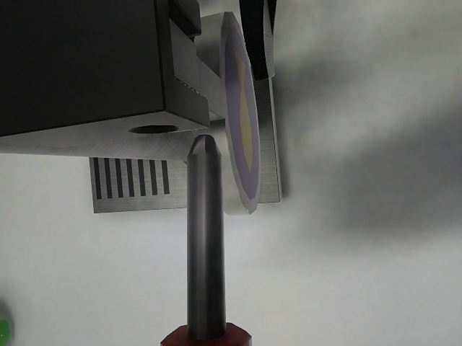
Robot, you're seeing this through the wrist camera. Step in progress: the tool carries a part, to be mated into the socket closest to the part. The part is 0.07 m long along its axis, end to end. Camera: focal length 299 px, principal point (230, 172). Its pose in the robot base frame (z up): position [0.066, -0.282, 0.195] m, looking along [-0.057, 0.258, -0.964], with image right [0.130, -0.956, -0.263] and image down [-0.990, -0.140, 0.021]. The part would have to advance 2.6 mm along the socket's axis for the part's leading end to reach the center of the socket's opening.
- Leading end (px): (204, 136)
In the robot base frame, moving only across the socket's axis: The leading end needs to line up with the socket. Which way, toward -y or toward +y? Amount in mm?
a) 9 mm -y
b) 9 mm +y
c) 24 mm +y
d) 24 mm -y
b
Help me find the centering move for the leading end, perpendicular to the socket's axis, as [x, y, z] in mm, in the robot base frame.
[-2.1, 9.0, 1.6]
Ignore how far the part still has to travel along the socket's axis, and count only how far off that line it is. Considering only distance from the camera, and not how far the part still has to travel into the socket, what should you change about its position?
Move it farther from the camera
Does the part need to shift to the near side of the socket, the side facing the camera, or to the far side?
far
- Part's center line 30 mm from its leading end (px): (206, 307)
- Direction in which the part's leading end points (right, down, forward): [-0.03, -0.98, 0.17]
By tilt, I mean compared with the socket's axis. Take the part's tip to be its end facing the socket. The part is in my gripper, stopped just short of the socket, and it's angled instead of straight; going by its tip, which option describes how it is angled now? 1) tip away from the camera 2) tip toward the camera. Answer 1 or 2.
1
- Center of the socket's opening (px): (154, 127)
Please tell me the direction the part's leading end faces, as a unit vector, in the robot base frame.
[0.96, 0.21, -0.18]
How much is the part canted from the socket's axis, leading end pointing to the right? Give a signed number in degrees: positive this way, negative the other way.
5
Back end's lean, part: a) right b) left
b
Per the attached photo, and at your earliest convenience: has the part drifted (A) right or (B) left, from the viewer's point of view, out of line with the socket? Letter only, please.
A
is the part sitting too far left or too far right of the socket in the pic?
too far right
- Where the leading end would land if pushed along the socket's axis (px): (203, 122)
